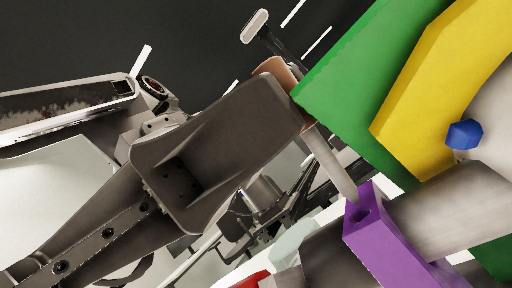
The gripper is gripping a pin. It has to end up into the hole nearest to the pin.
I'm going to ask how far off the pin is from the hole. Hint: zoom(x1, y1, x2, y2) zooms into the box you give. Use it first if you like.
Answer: zoom(280, 140, 400, 260)
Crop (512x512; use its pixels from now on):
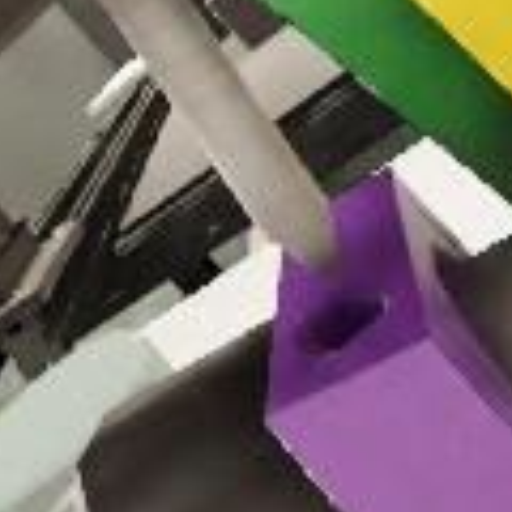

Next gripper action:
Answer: Tilt the pin's rear end 7 degrees left and 14 degrees to the far side, pivoting on its bottom. Move the pin 2 mm left and 3 mm to the near side. Then slide it straight in.

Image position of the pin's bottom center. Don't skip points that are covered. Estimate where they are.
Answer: (330, 270)

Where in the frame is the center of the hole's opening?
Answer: (338, 317)

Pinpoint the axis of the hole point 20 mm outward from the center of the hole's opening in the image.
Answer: (172, 130)

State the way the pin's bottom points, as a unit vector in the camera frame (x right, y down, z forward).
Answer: [0.58, 0.81, 0.08]

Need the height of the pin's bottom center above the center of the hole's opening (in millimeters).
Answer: 2 mm

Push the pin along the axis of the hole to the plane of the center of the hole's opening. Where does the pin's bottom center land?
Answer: (350, 292)

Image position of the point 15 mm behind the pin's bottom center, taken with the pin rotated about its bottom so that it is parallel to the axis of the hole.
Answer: (209, 135)
